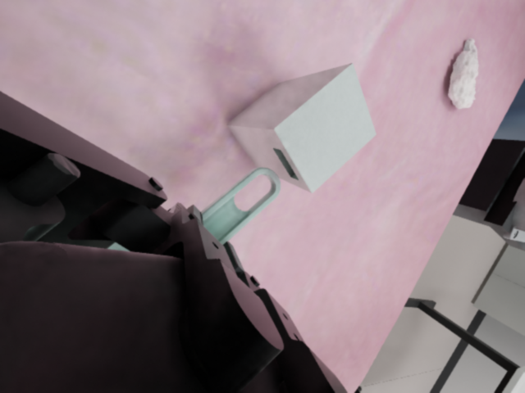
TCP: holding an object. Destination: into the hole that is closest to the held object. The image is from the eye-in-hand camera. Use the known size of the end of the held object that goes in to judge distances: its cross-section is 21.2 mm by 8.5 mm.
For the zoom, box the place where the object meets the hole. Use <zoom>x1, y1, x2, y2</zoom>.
<zoom>190, 110, 330, 250</zoom>
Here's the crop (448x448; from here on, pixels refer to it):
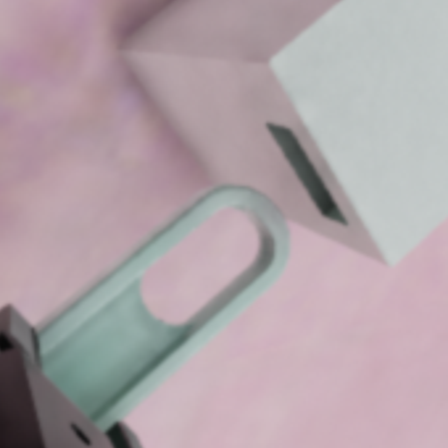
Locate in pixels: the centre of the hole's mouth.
[307, 175]
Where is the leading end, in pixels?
[271, 206]
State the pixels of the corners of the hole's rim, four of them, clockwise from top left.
[263, 121], [290, 128], [350, 227], [322, 215]
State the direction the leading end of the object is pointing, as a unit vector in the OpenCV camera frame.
[0.75, -0.65, 0.12]
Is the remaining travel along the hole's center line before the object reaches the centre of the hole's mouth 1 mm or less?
No
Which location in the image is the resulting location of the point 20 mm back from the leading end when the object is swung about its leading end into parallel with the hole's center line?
[189, 278]
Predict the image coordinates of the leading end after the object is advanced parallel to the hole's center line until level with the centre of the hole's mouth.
[299, 183]
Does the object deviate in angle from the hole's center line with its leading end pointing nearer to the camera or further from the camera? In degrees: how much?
Nearer, 1.0°
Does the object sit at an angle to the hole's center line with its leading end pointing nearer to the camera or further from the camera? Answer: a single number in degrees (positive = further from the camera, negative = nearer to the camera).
-1.0
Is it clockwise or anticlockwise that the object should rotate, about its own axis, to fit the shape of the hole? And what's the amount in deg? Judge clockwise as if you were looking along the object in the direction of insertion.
Clockwise, 12.2°
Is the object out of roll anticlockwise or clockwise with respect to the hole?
Anticlockwise
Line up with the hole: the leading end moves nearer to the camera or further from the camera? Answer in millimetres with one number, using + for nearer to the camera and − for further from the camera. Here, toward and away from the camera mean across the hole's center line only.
6.9
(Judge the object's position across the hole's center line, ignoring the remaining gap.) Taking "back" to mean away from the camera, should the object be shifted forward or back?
forward
